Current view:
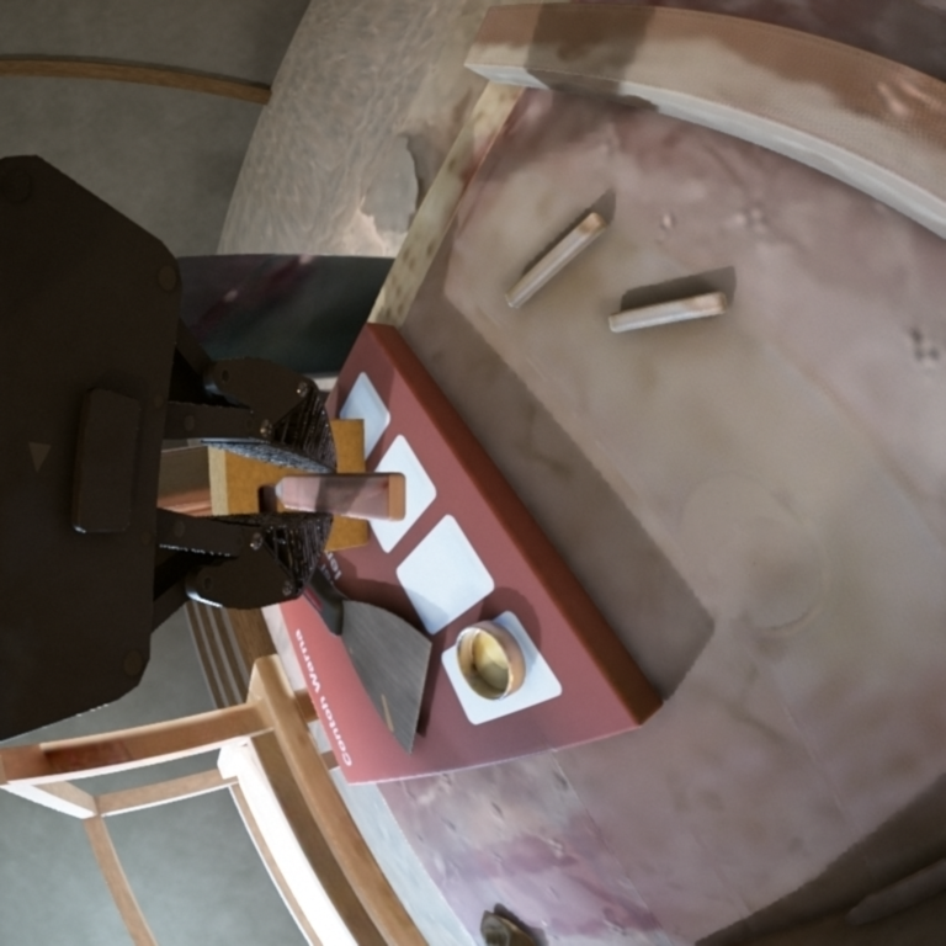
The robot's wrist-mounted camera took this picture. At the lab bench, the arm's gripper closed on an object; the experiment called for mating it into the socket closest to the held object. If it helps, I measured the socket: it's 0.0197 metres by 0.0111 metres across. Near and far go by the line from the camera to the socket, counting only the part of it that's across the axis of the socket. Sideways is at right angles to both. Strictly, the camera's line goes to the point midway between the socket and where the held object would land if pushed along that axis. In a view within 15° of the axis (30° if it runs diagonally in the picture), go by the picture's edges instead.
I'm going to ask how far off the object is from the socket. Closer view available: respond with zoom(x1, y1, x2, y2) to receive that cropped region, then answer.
zoom(210, 410, 340, 540)
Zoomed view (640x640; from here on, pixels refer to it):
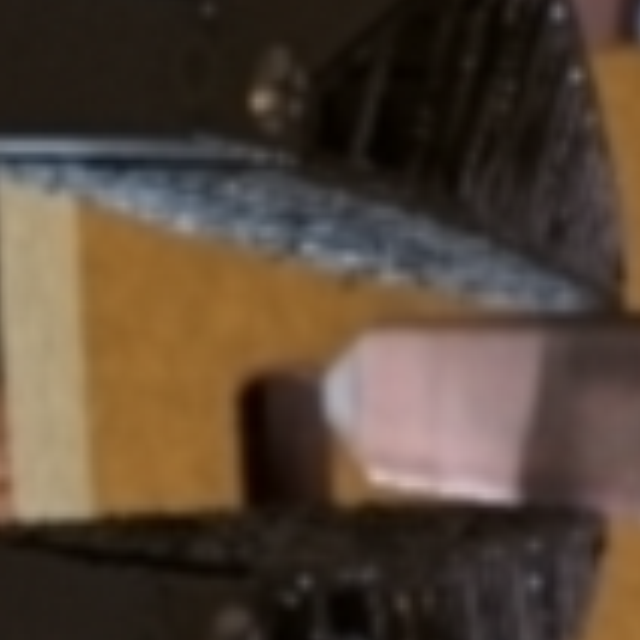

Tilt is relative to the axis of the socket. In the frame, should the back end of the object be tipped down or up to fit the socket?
down

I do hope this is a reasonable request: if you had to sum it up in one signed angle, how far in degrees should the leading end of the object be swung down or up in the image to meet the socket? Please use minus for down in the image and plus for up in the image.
+4°

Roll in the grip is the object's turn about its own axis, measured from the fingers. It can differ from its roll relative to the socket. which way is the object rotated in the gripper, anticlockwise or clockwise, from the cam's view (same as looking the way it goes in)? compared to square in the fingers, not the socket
anticlockwise

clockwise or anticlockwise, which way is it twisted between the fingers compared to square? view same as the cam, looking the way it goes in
anticlockwise

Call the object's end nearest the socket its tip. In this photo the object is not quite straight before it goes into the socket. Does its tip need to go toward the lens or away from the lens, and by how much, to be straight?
Toward the lens, 2°

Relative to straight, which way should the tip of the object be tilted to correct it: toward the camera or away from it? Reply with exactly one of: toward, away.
toward

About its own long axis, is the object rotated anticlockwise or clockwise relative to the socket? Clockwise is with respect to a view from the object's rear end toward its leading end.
clockwise

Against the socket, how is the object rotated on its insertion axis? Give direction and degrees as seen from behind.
Clockwise 5°

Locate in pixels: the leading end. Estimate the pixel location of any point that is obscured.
(329, 394)

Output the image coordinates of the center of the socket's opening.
(285, 458)

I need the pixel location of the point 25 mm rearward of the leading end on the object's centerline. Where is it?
(409, 399)

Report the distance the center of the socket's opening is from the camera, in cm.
28.4 cm

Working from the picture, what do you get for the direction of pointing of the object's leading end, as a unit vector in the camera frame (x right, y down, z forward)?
[-0.67, 0.01, 0.74]

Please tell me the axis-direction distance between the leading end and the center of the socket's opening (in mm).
14

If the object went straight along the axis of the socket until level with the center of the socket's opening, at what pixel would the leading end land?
(289, 380)
